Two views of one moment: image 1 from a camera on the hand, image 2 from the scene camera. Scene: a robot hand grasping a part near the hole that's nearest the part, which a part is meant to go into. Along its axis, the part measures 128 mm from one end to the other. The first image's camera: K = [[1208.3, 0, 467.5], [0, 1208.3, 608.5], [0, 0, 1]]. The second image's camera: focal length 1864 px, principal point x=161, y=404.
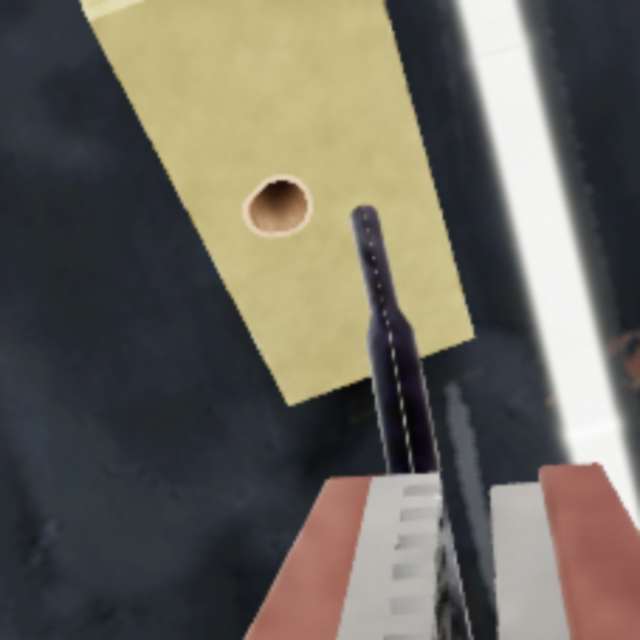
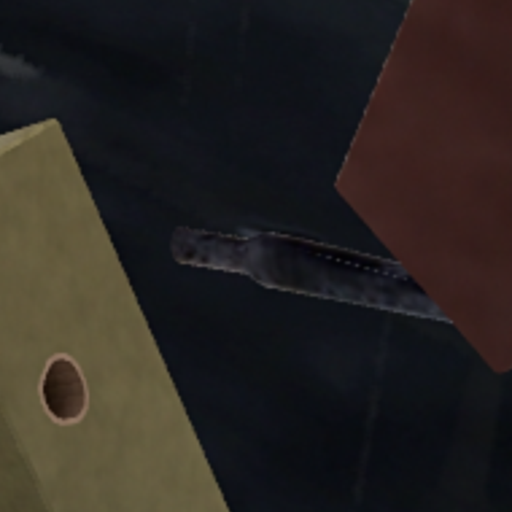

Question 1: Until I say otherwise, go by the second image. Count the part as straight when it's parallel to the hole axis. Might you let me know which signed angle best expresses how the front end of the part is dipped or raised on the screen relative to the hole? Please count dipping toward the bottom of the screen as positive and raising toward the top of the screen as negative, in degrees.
-17°

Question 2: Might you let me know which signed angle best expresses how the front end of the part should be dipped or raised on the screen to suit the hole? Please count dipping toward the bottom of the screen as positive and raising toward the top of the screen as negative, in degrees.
+17°

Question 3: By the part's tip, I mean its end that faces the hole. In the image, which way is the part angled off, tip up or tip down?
Tip up

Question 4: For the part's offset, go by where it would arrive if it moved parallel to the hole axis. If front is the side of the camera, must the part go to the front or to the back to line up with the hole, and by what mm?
To the front, 3.4 mm.

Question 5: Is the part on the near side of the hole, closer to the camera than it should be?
No

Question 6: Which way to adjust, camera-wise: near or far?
Near.

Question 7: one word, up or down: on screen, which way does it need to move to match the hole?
down
